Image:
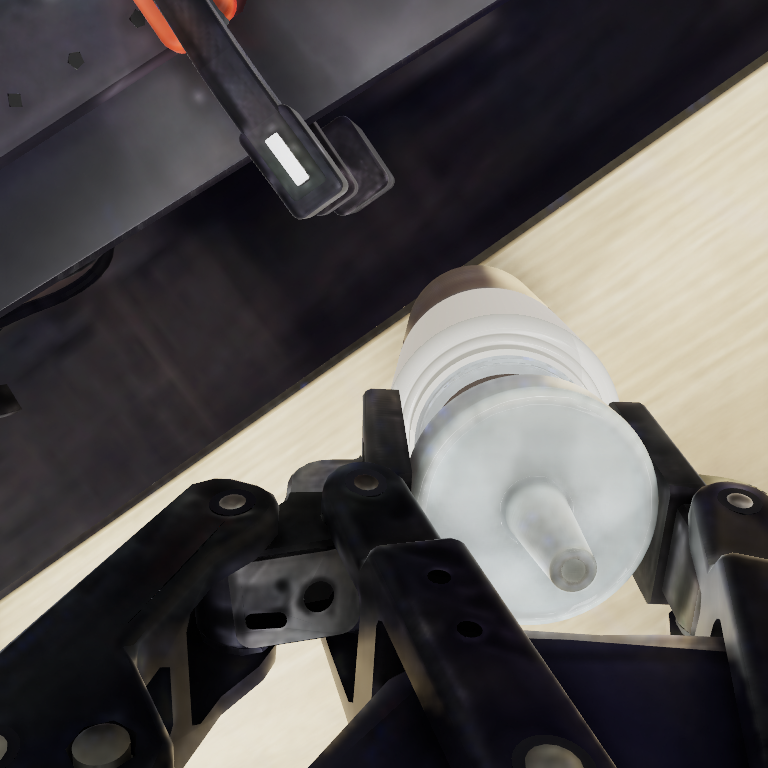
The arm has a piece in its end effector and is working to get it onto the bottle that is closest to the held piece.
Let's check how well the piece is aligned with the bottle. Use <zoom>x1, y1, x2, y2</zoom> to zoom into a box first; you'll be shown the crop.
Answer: <zoom>290, 250, 700, 660</zoom>
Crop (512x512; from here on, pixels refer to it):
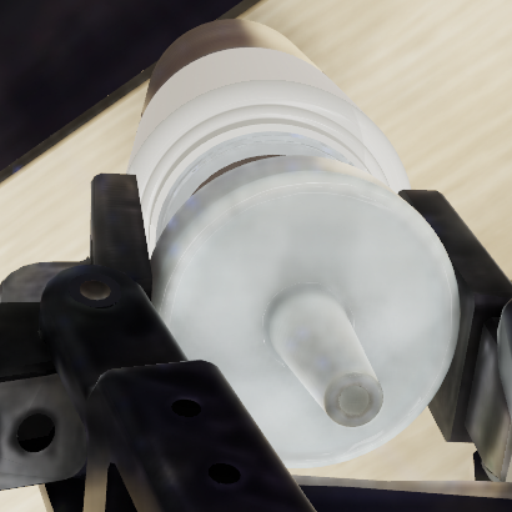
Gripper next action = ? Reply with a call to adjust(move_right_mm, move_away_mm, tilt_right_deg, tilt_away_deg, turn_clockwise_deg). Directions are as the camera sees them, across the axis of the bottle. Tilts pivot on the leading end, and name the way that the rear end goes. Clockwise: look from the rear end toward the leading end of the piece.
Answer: adjust(-0.8, -1.5, -6, -1, 0)
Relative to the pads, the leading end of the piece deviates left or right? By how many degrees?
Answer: 0 degrees
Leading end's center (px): [290, 299]
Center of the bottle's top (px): [272, 252]
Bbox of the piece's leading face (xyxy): [143, 155, 436, 436]
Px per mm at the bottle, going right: 6.7
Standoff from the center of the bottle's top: 18.2 mm
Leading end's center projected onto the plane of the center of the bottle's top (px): [279, 260]
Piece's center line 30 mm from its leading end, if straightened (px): [316, 390]
